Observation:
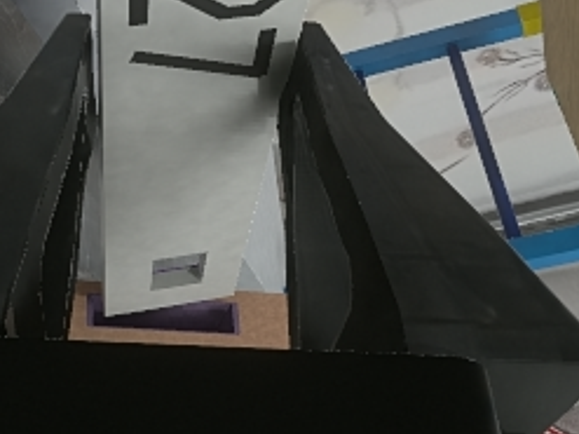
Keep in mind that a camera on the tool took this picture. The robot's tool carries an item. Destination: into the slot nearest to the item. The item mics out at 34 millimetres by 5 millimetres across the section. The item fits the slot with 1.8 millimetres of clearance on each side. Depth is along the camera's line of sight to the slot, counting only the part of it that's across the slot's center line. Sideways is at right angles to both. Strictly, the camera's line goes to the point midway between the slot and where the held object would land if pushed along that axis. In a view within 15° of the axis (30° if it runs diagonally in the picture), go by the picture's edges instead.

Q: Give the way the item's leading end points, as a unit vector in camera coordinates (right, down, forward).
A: [-0.08, 0.62, 0.78]
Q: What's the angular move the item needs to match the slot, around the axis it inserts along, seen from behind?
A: 9 degrees clockwise
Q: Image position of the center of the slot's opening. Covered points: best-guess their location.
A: (164, 314)
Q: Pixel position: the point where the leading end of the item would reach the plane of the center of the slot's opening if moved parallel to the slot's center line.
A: (165, 303)
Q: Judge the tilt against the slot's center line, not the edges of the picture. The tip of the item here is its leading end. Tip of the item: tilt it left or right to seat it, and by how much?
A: Left by 8°
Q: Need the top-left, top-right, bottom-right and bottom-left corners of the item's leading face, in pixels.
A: (102, 298), (229, 278), (233, 295), (104, 317)
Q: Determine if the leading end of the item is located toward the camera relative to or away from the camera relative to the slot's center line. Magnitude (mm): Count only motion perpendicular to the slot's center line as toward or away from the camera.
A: Away, 2.9 mm
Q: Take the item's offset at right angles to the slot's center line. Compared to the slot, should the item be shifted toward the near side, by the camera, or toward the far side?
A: Toward the near side, 2.9 mm.
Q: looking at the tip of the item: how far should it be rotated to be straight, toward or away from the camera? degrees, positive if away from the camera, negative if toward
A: -7°
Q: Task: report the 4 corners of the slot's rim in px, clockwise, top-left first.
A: (93, 294), (232, 303), (234, 333), (92, 325)
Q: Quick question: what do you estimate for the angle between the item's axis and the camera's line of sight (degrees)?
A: 24 deg
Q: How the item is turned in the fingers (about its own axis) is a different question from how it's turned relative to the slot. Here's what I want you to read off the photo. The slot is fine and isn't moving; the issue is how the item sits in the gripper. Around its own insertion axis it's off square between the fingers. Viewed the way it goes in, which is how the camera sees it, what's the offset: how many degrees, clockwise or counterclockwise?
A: 12 degrees counterclockwise
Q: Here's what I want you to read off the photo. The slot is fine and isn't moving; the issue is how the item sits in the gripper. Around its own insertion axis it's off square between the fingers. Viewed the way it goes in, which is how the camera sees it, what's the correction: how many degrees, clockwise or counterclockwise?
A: 12 degrees clockwise
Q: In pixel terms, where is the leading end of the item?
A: (168, 297)
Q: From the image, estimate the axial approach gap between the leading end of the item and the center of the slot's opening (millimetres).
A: 3.5 mm
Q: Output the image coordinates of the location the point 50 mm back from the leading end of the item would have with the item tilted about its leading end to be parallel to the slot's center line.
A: (218, 192)
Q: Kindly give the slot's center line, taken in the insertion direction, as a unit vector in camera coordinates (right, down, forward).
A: [-0.25, 0.65, 0.72]
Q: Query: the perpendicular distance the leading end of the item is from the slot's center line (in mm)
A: 3.1 mm
